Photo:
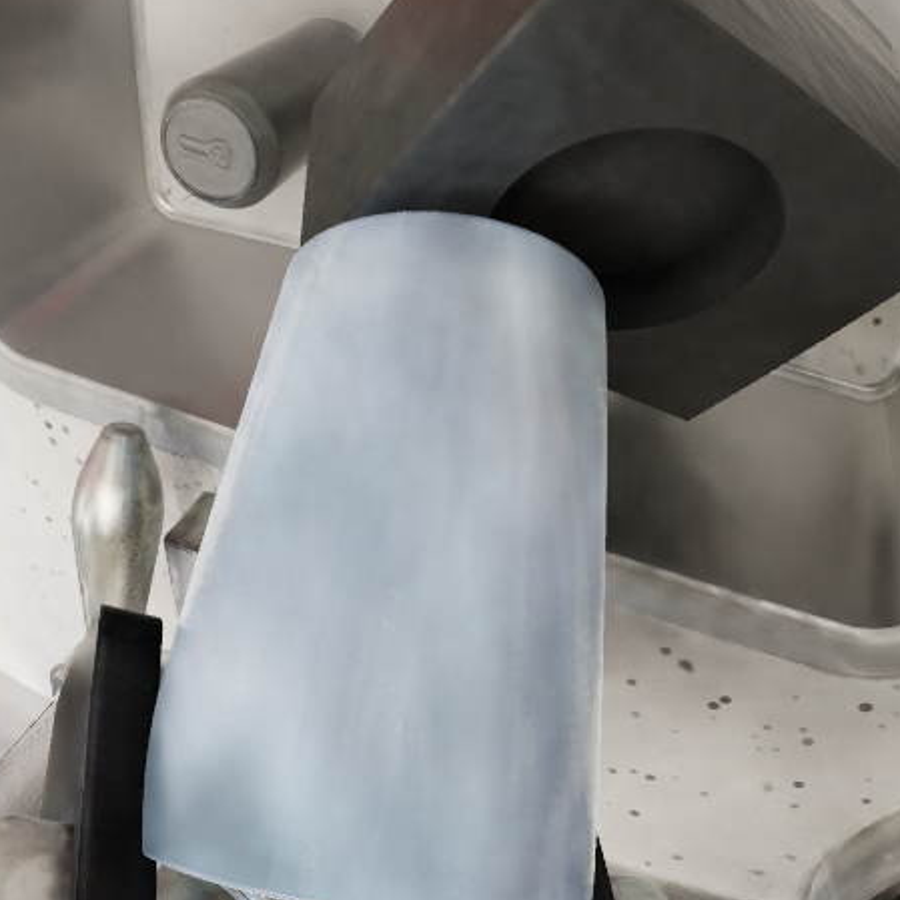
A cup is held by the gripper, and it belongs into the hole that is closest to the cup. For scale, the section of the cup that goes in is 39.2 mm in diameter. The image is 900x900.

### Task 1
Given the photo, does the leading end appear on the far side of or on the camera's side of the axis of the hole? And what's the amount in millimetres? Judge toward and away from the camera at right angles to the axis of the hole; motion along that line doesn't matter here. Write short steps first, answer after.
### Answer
Leading end at [445, 294], hole at [636, 241]
Gap along the axis ≈ 13.1 mm
Pushed straight in, it lands at [442, 211]
Its miss has a component of 51.4 px towards the camera
Scale that way ≈ 5.08 px/mm
Offset = 51.4 / 5.08 = 10.1 mm
Answer: Camera's side, 10.1 mm
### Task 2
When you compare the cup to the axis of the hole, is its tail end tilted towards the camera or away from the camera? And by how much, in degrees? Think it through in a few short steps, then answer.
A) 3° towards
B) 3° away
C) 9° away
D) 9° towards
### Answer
If it were straight, the cup would be seen about 53° from end-on
It's seen about 62° from end-on
Its tail end leans 62 - 53 = 9° away from the camera, so its leading end points towards the camera
Answer: C
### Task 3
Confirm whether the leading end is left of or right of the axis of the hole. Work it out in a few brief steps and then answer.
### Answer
Leading end at [445, 294], hole at [636, 241]
Gap along the axis ≈ 13.1 mm
Pushed straight in, it lands at [442, 211]
Its miss has a component of 189.6 px left
Scale that way ≈ 7.69 px/mm
Offset = 189.6 / 7.69 = 24.7 mm
Answer: Left
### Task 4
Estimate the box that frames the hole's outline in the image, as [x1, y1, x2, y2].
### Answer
[484, 128, 784, 330]
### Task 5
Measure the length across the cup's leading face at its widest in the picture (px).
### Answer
319 px
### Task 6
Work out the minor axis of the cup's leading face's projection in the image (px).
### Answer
151 px
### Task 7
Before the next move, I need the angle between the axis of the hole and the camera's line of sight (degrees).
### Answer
51°
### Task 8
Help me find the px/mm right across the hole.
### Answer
7.4
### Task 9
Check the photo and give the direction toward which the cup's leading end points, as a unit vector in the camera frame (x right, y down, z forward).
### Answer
[0.15, -0.92, 0.37]
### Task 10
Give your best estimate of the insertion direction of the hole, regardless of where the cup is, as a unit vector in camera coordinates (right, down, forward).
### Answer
[0.05, -0.85, 0.53]
